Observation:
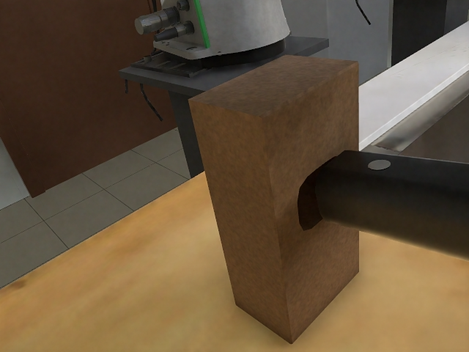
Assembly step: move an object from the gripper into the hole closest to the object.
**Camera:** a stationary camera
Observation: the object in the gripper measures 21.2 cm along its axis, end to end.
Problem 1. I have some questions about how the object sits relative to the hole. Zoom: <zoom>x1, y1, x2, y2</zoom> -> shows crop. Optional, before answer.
<zoom>250, 60, 450, 260</zoom>
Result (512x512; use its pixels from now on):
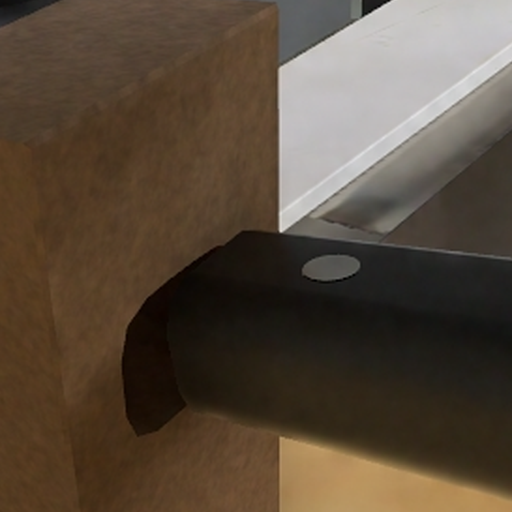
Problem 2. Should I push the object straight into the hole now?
Not yet. Swing the object's back end 6.7° toward the bottom of the picture and 5.8° to the far side, pivoting on its leading end. Shift the object 4 mm toward the bottom of the picture and 4 mm to the near side. Then guide it straight in.
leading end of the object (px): [222, 317]
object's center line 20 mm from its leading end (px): [356, 342]
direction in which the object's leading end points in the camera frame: [-0.65, -0.14, 0.75]
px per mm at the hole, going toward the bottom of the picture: 7.3
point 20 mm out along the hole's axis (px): [321, 386]
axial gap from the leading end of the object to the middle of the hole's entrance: 2 mm
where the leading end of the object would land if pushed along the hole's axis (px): [212, 314]
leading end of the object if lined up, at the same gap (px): [196, 341]
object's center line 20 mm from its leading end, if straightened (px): [357, 363]
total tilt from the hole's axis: 8.8°
